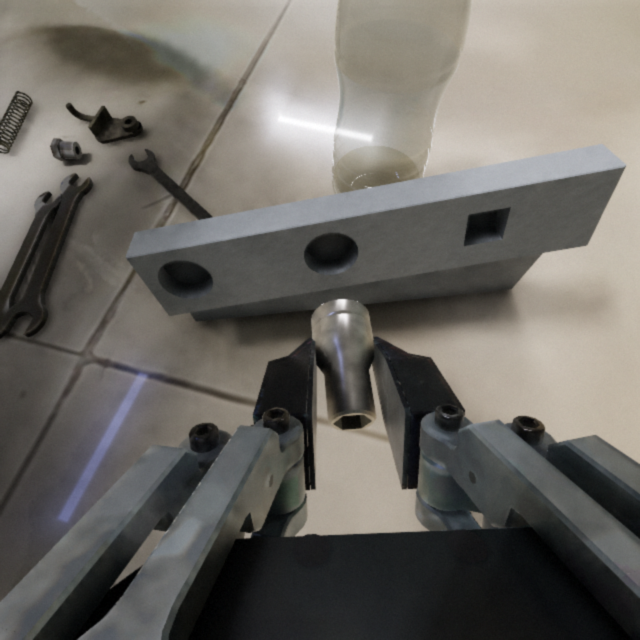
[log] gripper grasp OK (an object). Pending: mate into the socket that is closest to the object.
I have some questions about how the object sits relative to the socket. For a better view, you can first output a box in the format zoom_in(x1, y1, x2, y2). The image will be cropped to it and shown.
zoom_in(180, 190, 490, 500)
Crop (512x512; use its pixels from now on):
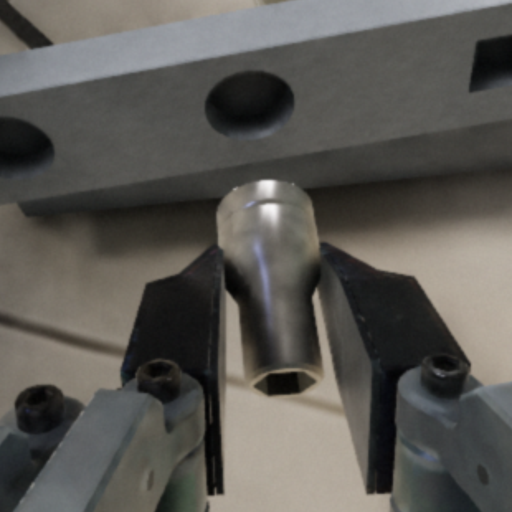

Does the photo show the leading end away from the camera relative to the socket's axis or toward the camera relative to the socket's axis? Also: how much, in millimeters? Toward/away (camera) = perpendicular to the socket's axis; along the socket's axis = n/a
Toward, 3.5 mm

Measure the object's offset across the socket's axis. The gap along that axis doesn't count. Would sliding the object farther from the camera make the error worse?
No

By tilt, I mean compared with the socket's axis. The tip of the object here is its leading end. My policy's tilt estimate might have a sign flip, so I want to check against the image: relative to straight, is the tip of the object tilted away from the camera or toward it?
The tip is tilted toward the camera.

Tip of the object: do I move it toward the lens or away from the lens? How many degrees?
Away from the lens, 2°
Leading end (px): (263, 204)
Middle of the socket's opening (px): (249, 107)
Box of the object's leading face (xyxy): [218, 174, 308, 231]
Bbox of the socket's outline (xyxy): [204, 70, 294, 140]
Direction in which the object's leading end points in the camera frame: [-0.06, -0.79, 0.61]

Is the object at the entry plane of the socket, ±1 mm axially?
No
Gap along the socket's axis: 37.0 mm
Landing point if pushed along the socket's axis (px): (248, 97)
